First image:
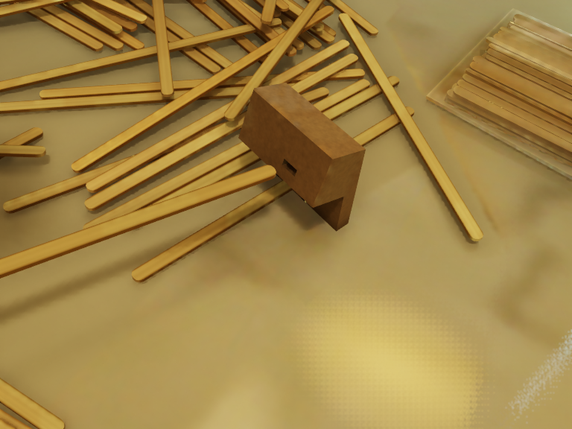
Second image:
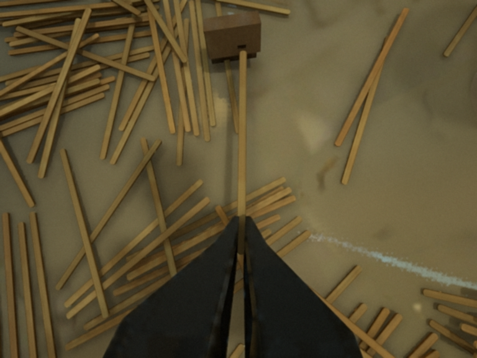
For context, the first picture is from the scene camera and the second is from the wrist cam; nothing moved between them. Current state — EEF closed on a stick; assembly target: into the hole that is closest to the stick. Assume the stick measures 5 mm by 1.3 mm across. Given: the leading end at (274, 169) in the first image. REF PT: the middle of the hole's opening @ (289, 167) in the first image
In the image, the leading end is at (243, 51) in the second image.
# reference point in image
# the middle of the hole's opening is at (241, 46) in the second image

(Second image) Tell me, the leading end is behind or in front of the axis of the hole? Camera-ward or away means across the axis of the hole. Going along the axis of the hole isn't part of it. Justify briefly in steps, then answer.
The second image: leading end at (243, 51), hole at (241, 46)
The first image: leading end at (274, 169), hole at (289, 167)
Let g be the gap along the axis, d the offset away from the second image's camera, and s the offset to the right in the second image
s ≈ 0.3 mm
In the second image it looks 2.9 mm out along the axis: 0.53 g + 0.85 d = 2.9
In the first image it looks -0.6 mm across the axis (down is positive): 0.76 d + 0.65 s = -0.6
Solving: g = 7.1 mm, d = -1.0 mm
=> in front
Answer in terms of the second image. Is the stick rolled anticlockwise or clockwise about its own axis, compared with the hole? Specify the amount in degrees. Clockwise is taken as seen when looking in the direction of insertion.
clockwise, 2 deg
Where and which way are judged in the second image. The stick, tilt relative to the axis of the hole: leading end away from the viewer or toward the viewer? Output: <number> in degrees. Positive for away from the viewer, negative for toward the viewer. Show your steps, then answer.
Leading end at (243, 51)
50 mm back along its center line: (242, 117)
If it were straight, that would be at (253, 104)
The difference has a component of 12.9 px away from the viewer
At about 1.19 px/mm, that's 12.9 / 1.19 = 10.8 mm
Its rear end leans asin(10.8 / 50) = 12° that way, so its leading end points toward the viewer
=> -12
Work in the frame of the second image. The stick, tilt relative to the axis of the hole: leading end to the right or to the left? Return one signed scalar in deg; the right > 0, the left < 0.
10
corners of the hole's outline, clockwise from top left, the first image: (284, 158), (297, 170), (294, 176), (281, 164)
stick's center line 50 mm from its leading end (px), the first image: (119, 225)
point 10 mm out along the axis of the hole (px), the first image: (266, 174)
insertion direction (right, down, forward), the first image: [0.71, -0.26, 0.66]
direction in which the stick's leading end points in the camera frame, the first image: [0.84, -0.33, 0.42]
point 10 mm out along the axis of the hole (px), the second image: (243, 55)
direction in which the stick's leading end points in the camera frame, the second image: [0.01, -0.98, 0.21]
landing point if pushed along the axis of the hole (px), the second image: (241, 45)
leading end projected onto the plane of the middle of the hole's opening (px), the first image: (290, 165)
